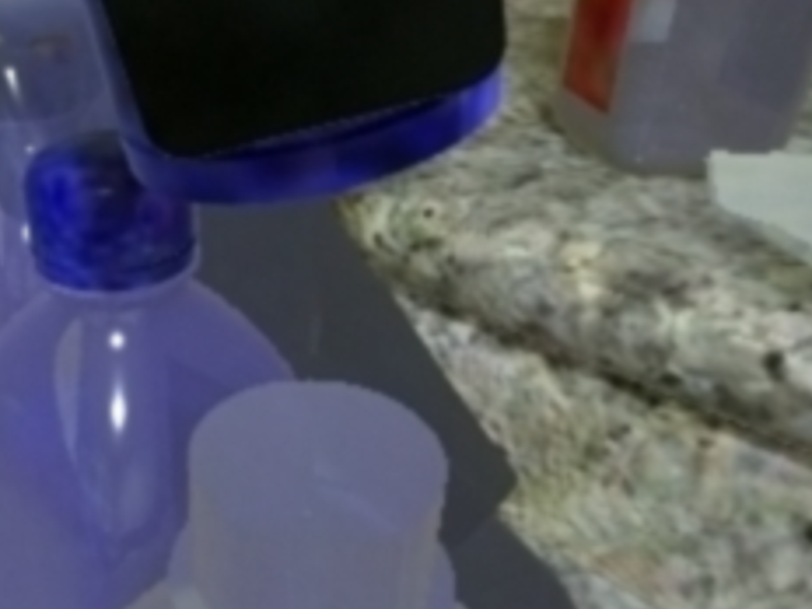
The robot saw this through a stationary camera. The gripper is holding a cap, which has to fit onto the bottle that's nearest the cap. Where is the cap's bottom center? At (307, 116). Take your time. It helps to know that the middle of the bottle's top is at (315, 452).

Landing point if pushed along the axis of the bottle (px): (294, 443)

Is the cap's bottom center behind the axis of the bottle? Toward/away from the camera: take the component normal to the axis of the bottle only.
Yes
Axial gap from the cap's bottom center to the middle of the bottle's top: 34.5 mm

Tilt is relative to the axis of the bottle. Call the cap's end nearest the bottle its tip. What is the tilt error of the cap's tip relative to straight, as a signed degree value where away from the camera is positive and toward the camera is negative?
+3°

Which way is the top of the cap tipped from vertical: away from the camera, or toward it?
toward
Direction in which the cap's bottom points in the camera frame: [0.26, 0.81, 0.52]

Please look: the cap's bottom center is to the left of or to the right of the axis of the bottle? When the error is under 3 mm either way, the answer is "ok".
ok
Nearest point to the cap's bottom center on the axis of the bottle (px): (333, 121)

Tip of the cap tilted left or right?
Right
